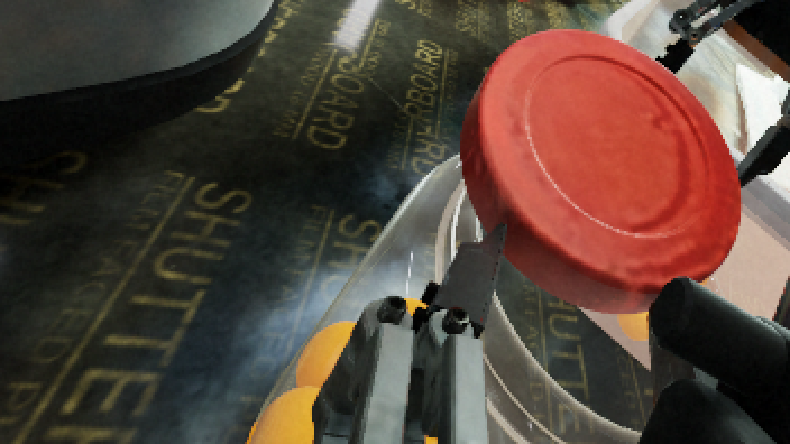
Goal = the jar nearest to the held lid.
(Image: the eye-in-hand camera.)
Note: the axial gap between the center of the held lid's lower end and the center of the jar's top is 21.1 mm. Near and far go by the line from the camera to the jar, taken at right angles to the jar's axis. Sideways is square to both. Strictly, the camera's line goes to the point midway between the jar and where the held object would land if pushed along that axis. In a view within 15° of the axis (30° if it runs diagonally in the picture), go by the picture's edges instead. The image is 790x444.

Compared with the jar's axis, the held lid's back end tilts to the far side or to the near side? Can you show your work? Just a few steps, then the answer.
If it were straight, the held lid would be seen about 59° from end-on
It's seen about 43° from end-on
Its back end leans 59 - 43 = 16° to the near side, so its leading end points to the far side
Final answer: Near side
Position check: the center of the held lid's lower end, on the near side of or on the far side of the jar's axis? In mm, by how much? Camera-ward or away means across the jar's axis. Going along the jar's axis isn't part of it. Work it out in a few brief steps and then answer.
Leading end at [598, 161], jar at [613, 255]
Gap along the axis ≈ 21.1 mm
Pushed straight on, it lands at [573, 189]
Its miss has a component of 14.7 px to the far side
Scale that way ≈ 1.34 px/mm
Offset = 14.7 / 1.34 = 11.0 mm
Final answer: 11.0 mm to the far side
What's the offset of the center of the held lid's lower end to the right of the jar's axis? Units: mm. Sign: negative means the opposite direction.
-33.1
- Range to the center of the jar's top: 23.0 cm
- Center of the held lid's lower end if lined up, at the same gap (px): [643, 226]
